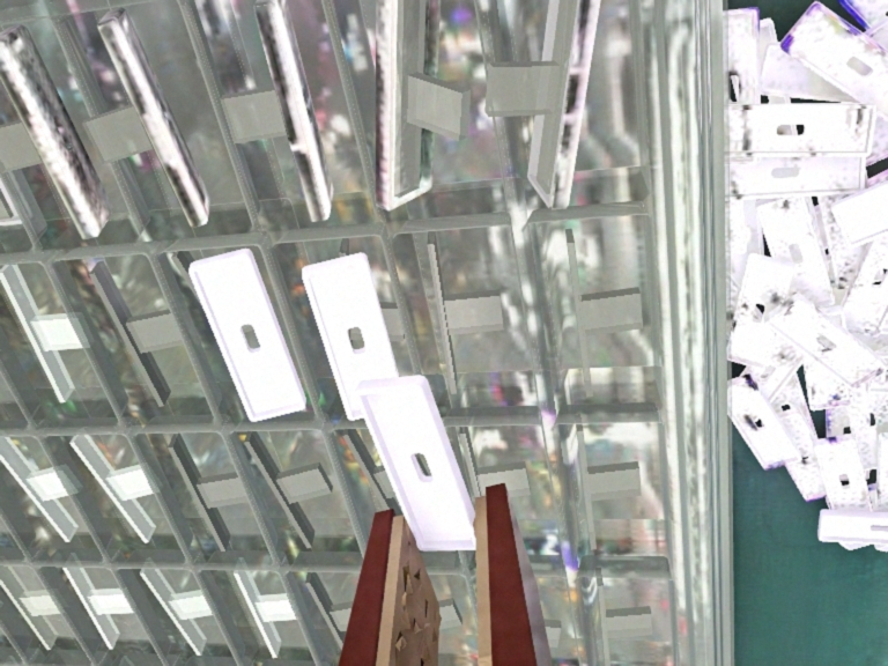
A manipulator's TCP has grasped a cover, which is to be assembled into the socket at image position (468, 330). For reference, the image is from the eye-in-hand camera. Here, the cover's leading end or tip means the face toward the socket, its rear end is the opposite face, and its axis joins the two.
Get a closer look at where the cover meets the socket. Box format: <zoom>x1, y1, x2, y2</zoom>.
<zoom>120, 146, 640, 666</zoom>
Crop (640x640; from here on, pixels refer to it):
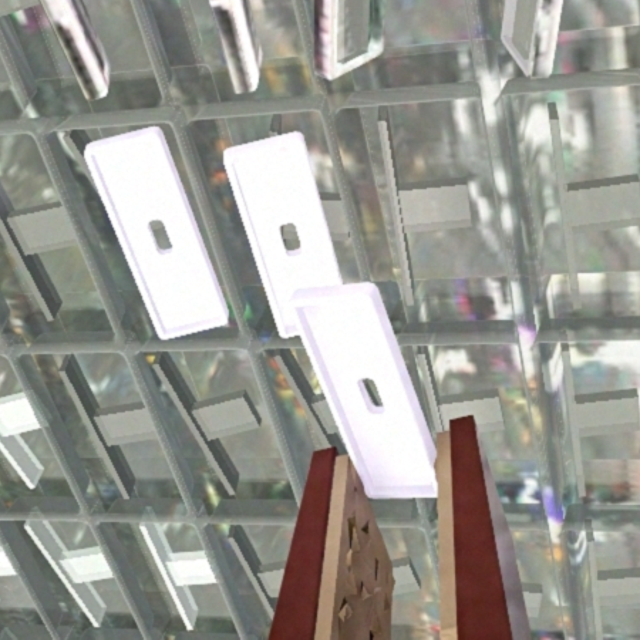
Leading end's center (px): (374, 388)
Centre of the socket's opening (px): (428, 227)
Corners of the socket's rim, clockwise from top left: (330, 110), (479, 98), (516, 333), (385, 336)
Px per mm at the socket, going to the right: 6.8
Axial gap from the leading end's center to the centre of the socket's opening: 23.2 mm
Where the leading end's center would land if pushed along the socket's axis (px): (403, 286)

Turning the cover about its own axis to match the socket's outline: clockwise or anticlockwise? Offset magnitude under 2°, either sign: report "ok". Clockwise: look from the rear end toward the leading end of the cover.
Clockwise

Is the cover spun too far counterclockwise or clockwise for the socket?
Counterclockwise

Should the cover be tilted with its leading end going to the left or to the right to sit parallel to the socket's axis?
Left

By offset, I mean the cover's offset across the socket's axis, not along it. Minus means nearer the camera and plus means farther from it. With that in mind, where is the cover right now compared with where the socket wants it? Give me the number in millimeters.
+12.1 mm

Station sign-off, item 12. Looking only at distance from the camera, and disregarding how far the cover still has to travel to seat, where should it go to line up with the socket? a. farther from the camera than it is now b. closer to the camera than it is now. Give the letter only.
b

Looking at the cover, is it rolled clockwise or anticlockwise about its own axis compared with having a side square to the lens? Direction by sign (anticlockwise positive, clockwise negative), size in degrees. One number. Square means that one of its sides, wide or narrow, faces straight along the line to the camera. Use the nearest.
34
